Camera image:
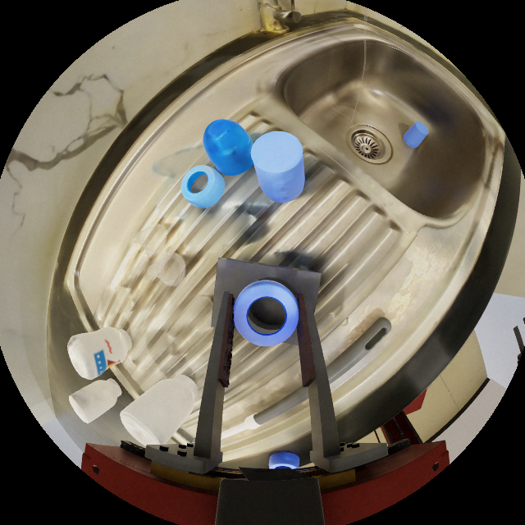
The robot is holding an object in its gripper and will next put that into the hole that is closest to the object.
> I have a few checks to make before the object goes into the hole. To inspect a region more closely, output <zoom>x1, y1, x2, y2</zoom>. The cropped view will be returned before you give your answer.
<zoom>210, 240, 320, 350</zoom>
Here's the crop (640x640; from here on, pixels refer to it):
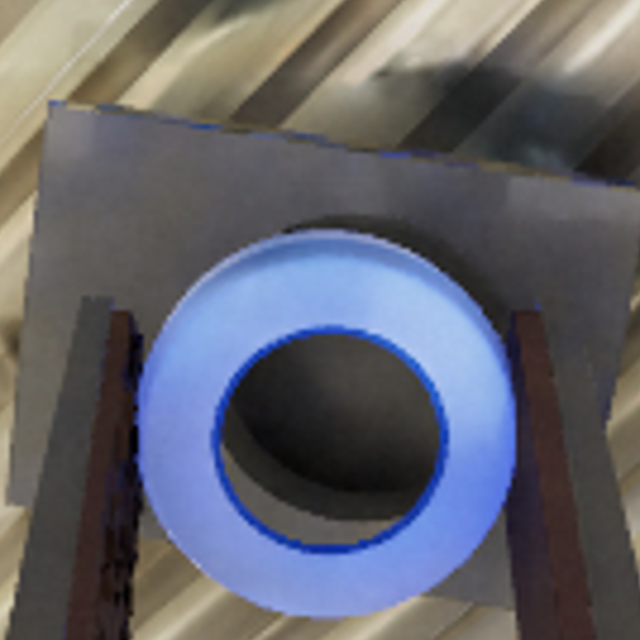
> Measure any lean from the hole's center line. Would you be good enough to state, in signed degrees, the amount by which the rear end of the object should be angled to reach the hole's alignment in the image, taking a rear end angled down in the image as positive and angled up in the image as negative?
+5.3°
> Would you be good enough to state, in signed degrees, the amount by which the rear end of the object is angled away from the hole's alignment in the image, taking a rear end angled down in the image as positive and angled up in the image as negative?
-5.3°
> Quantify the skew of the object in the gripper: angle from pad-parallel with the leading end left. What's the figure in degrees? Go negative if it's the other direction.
1.1
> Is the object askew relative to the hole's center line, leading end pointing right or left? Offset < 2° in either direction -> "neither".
Left
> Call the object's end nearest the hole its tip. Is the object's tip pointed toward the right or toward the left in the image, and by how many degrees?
Toward the left, 10.3°
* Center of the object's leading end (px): (324, 409)
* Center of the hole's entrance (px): (355, 373)
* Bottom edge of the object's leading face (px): (324, 580)
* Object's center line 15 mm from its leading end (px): (328, 432)
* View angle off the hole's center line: 14.8°
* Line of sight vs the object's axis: 9.7°
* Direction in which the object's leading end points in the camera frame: [-0.01, 0.09, 1.00]
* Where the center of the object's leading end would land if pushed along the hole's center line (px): (347, 372)
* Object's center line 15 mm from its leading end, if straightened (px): (303, 444)
